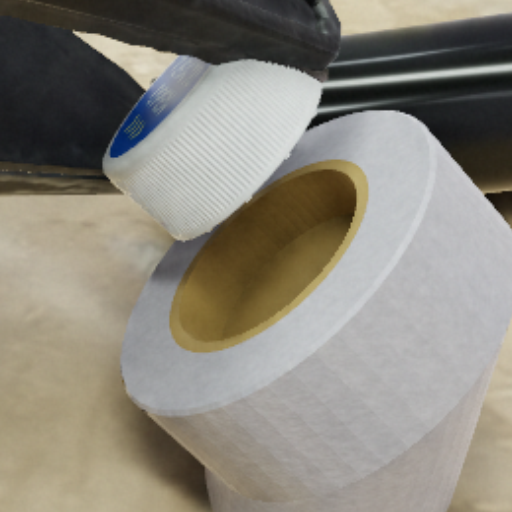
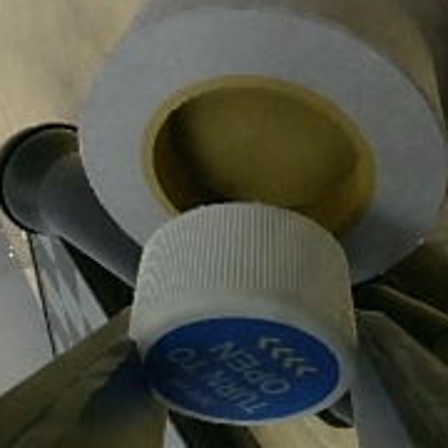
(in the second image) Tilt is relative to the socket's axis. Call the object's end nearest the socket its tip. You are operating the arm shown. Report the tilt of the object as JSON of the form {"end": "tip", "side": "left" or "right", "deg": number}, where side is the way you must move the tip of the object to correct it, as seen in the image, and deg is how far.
{"end": "tip", "side": "right", "deg": 8}
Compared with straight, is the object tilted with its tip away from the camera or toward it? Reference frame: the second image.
It's tilted with its tip toward the camera.
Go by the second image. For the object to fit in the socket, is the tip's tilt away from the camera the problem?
No
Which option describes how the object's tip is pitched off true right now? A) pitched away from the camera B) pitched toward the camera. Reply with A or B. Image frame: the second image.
B
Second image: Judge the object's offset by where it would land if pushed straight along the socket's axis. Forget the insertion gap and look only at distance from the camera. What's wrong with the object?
Too far from the camera.
